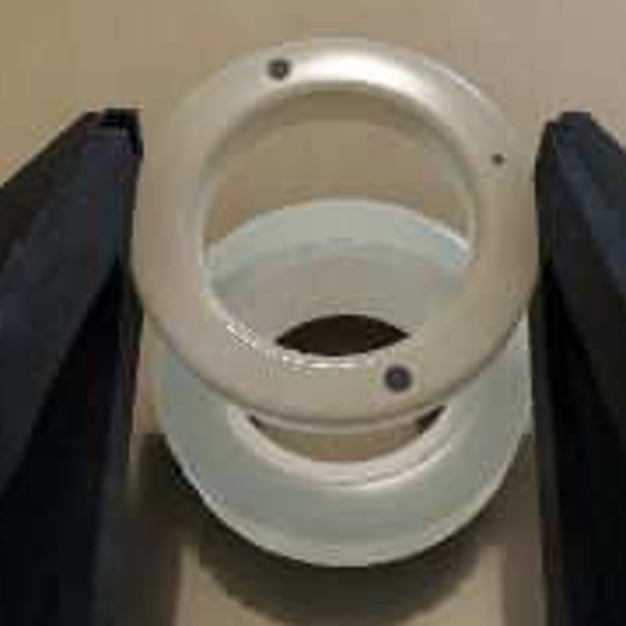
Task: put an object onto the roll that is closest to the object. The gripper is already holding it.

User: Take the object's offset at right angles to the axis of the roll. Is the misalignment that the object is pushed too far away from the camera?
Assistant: Yes

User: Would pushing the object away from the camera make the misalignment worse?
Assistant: Yes

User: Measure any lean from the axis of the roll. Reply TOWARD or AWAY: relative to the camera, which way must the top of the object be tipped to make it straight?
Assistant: AWAY

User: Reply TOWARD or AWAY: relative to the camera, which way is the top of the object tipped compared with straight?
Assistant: TOWARD
